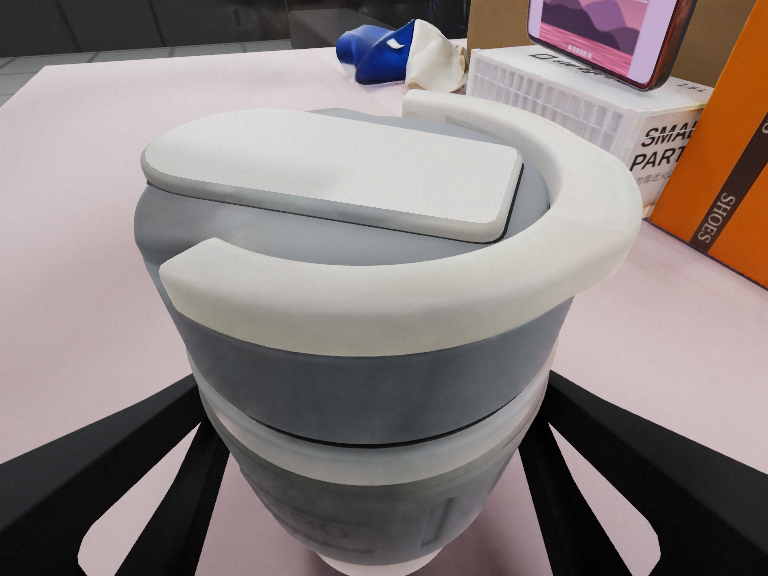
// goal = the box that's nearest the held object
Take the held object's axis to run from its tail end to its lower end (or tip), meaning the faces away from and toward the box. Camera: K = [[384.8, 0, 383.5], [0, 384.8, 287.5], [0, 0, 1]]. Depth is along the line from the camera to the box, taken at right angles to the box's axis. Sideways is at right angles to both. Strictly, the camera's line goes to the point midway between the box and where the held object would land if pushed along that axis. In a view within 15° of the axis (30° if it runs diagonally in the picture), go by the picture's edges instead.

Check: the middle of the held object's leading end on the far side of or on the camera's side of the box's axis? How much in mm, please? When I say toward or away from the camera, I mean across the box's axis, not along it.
Unclear from this view: somewhere between 20.0 mm to the camera's side and 4.0 mm to the camera's side. A closer look or another angle would help.

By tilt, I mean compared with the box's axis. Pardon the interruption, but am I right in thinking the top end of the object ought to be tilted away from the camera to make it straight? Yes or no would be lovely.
Yes

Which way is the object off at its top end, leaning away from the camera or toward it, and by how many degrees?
Toward the camera, 9°

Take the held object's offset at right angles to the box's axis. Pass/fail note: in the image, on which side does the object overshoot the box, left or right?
Left

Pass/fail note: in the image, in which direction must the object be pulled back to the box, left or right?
Right

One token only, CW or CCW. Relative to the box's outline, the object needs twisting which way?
CCW

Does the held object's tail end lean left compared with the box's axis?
Yes
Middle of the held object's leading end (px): (582, 62)
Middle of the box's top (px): (583, 68)
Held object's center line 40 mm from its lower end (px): (593, 5)
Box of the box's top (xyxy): [471, 43, 744, 112]
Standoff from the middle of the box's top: 6.6 mm
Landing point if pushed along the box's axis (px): (579, 71)
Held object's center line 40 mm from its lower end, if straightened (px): (599, 3)
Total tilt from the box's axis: 11 deg
